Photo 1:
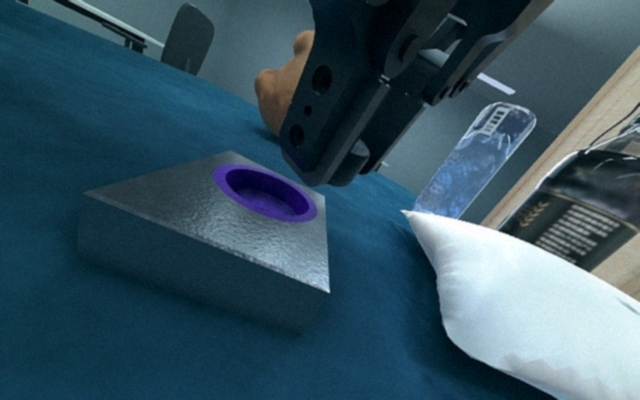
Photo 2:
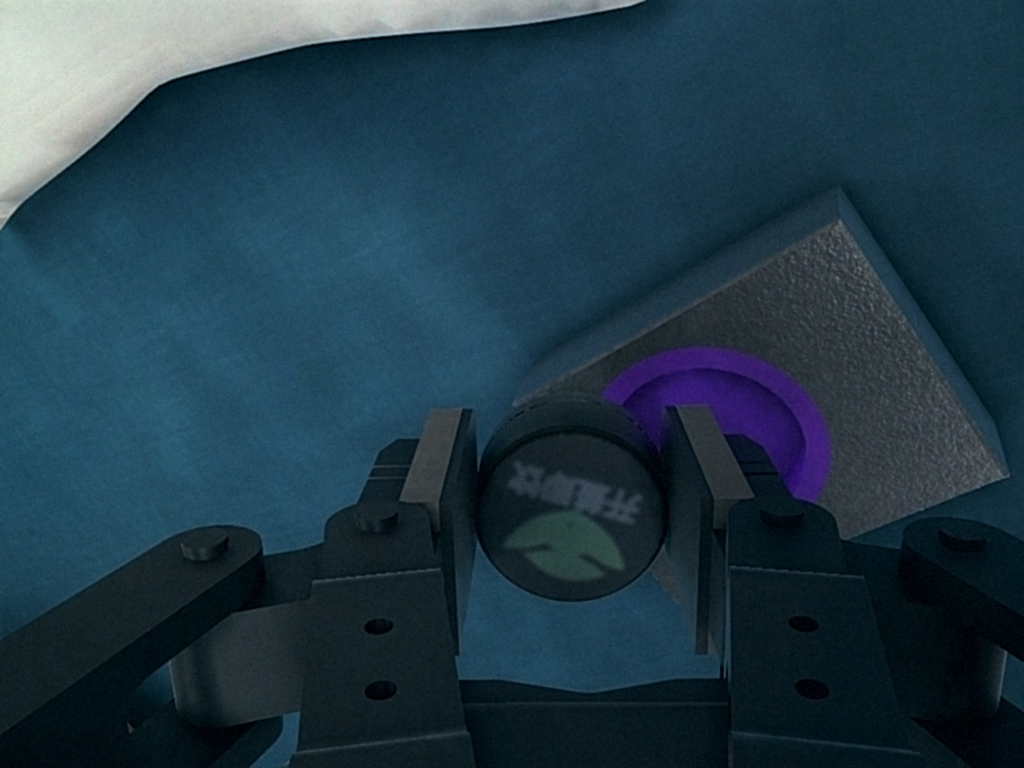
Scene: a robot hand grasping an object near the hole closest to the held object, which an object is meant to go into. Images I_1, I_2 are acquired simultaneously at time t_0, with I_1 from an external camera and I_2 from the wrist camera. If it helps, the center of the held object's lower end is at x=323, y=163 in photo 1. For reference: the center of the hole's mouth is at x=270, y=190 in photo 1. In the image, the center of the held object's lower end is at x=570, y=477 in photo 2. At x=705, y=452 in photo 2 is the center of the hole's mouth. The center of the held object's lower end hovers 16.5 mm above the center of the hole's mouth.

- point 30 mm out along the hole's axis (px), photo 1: x=303, y=117
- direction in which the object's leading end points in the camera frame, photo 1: [-0.48, 0.68, 0.56]
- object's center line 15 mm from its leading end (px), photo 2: x=570, y=519
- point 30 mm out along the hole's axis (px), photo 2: x=688, y=565
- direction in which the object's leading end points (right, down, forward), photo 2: [0.05, -0.33, 0.94]
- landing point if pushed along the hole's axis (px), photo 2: x=589, y=423
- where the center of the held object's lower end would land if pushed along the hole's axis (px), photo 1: x=307, y=194
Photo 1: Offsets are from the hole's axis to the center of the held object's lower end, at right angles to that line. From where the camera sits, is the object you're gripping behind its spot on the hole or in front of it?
Behind
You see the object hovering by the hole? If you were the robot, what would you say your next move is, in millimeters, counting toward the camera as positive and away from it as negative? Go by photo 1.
+14.7 mm
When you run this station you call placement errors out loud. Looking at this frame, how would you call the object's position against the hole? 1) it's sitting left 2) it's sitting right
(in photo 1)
2
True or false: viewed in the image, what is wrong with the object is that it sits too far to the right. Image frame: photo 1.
True
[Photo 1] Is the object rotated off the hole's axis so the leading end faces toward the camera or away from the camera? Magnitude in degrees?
away, 16 deg
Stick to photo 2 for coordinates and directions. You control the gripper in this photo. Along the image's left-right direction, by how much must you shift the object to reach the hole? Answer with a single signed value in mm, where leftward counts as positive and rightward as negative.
-20.9 mm
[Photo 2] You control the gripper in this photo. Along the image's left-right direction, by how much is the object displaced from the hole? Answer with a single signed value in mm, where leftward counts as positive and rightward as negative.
+20.9 mm
